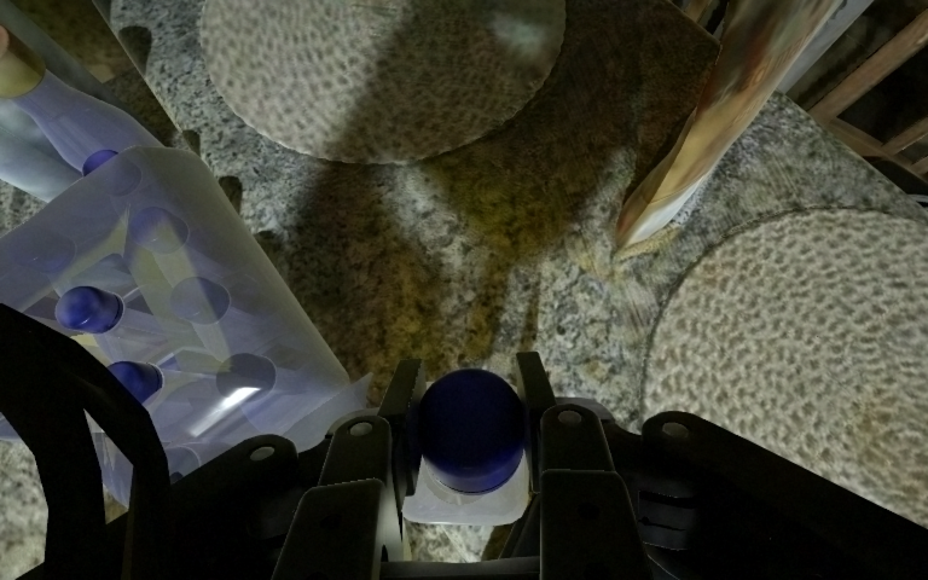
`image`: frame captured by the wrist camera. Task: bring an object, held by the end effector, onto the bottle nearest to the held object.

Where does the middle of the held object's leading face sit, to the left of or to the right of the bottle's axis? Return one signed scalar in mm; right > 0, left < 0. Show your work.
Leading end at [473, 440], bottle at [459, 460]
Gap along the axis ≈ 13.0 mm
Pushed straight on, it lands at [472, 437]
Its miss has a component of 13.0 px right
Scale that way ≈ 3.01 px/mm
Offset = 13.0 / 3.01 = 4.3 mm
Final answer: 4.3
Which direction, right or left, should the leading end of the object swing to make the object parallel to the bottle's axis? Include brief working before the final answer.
Leading end at [473, 440]
20 mm back along its center line: [468, 414]
If it were straight, that would be at [474, 446]
The difference has a component of 5.9 px left
At about 3.83 px/mm, that's 5.9 / 3.83 = 1.5 mm
Its tail end leans asin(1.5 / 20) = 4° that way, so its leading end points right
Final answer: Left
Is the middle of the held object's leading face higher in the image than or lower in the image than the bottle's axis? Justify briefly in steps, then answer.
Leading end at [473, 440], bottle at [459, 460]
Gap along the axis ≈ 13.0 mm
Pushed straight on, it lands at [472, 437]
Its miss has a component of 23.4 px toward the top of the picture
Scale that way ≈ 3.22 px/mm
Offset = 23.4 / 3.22 = 7.3 mm
Final answer: Higher
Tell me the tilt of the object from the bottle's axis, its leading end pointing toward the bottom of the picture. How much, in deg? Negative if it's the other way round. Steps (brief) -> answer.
Leading end at [473, 440]
20 mm back along its center line: [468, 414]
If it were straight, that would be at [474, 446]
The difference has a component of 31.7 px toward the top of the picture
At about 4.06 px/mm, that's 31.7 / 4.06 = 7.8 mm
Its tail end leans asin(7.8 / 20) = 23° that way, so its leading end points toward the bottom of the picture
Final answer: 23
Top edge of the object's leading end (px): [474, 392]
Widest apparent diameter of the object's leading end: 104 px
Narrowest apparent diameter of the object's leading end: 100 px
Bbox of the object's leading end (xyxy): [423, 392, 524, 496]
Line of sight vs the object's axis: 19°
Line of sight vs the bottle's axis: 7°
